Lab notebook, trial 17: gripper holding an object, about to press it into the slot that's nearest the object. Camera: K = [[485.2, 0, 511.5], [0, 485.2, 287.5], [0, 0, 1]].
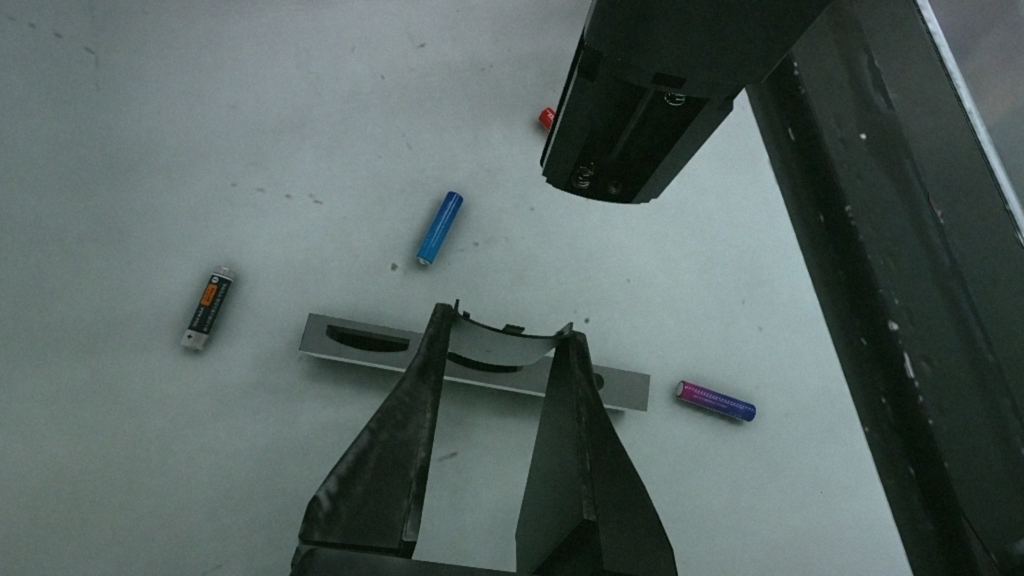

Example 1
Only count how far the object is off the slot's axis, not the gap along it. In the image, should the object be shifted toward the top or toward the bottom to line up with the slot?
Toward the bottom
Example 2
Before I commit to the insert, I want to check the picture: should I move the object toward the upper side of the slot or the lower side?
Move it toward the lower side in the picture.
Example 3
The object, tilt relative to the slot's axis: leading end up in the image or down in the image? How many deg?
down, 5°
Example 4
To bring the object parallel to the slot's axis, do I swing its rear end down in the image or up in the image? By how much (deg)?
down, 5°
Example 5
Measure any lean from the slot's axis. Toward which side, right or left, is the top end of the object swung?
right
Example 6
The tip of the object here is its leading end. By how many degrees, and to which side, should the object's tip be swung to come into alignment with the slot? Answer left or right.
3 degrees, right
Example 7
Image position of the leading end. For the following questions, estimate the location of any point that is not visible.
(489, 354)
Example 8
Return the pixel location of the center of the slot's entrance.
(483, 361)
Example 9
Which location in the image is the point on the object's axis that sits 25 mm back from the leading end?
(498, 342)
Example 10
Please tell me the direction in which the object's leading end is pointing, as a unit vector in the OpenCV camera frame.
[-0.18, 0.30, 0.94]
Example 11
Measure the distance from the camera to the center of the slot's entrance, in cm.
23.7 cm
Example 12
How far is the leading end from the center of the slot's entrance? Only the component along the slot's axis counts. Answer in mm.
Unclear from nearly end-on: about 15 to 39 mm. A look from the side would settle it.
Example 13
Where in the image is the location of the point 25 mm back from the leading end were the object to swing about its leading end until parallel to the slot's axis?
(495, 347)
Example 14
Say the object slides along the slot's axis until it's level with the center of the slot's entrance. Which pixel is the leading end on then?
(484, 360)
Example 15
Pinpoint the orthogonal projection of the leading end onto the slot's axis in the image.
(488, 356)
